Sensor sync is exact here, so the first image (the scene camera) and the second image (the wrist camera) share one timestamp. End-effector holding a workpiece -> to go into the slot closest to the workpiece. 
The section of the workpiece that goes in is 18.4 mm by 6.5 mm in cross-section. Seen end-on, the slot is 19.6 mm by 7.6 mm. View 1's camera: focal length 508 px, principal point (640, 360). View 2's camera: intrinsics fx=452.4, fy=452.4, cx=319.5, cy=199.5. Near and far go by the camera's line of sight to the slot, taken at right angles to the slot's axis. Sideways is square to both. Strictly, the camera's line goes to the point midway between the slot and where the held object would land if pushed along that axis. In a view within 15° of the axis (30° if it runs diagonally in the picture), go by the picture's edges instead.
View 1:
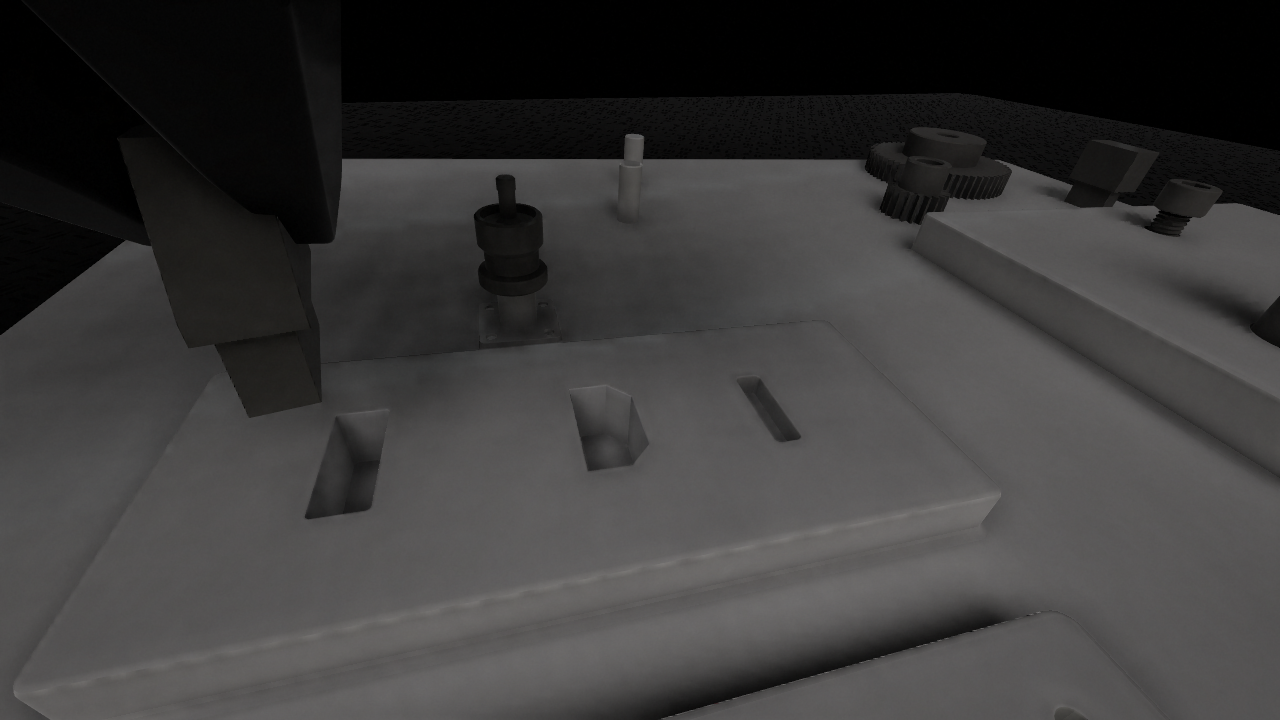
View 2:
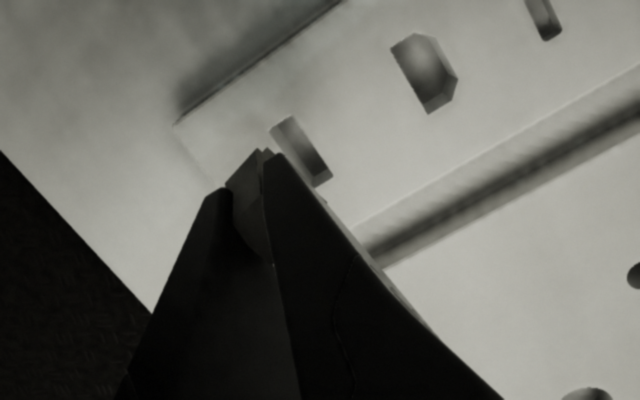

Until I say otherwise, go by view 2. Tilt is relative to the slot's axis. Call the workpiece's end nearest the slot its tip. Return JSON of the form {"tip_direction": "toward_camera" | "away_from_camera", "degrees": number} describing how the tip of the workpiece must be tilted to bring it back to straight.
{"tip_direction": "toward_camera", "degrees": 2}

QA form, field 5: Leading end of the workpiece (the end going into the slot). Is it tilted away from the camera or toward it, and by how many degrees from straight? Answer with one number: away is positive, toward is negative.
2°

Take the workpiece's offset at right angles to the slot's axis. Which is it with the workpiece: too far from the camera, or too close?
Too far from the camera, 2.6 mm.

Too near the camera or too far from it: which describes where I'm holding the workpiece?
Too far from it.

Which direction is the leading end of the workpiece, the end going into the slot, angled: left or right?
right

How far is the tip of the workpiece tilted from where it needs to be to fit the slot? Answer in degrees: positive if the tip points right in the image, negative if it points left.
+2°

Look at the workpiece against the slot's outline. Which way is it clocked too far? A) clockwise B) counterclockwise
B

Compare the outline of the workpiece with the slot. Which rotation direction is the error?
Counterclockwise

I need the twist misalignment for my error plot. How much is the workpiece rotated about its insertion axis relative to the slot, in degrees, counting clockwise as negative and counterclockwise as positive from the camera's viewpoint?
13°
